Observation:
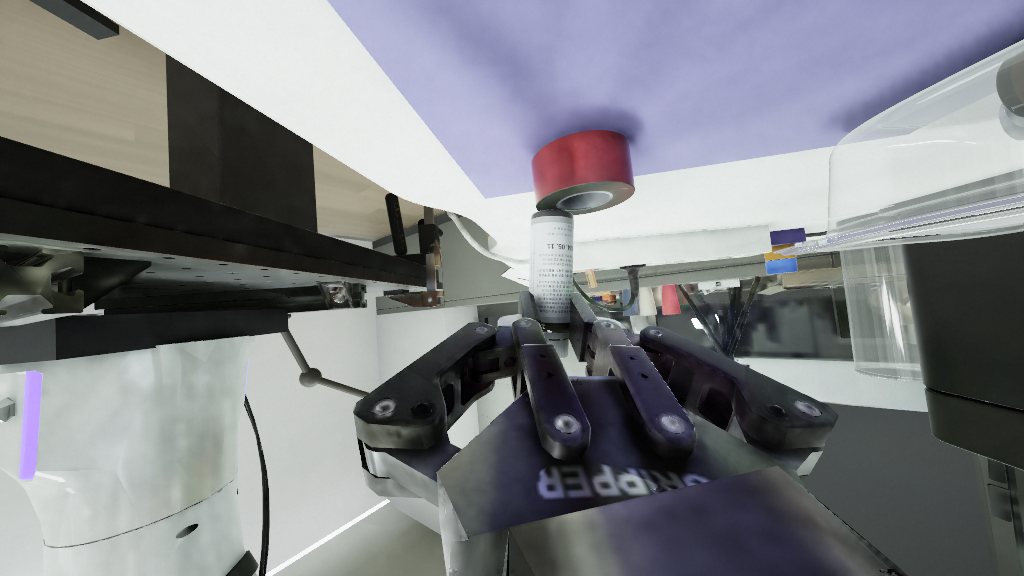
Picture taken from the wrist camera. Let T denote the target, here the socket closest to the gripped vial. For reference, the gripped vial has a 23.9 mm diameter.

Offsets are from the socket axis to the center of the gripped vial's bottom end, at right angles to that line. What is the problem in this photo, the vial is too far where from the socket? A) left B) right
A

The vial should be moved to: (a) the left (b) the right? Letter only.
b

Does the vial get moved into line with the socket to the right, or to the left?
right

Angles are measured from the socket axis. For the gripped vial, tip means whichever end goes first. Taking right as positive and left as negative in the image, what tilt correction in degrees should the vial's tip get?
-7.1°
